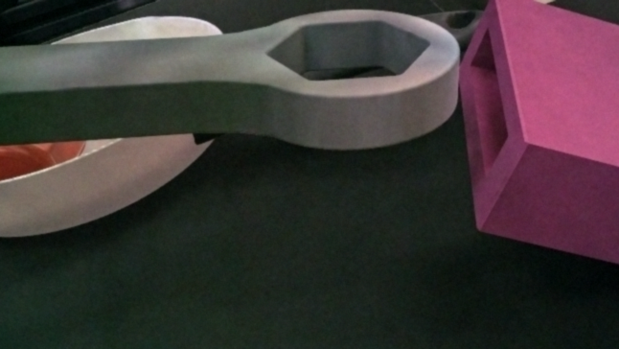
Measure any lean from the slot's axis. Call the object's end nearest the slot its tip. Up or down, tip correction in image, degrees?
Down 18°
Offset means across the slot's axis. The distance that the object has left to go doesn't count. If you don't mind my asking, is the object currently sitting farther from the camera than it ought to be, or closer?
closer
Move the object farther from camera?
Yes
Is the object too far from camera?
No
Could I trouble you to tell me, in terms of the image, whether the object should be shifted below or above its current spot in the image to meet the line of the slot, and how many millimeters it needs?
Below, 3.8 mm
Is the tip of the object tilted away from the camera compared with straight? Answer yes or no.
no
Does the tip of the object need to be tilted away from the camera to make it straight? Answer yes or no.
yes
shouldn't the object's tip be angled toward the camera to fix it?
no
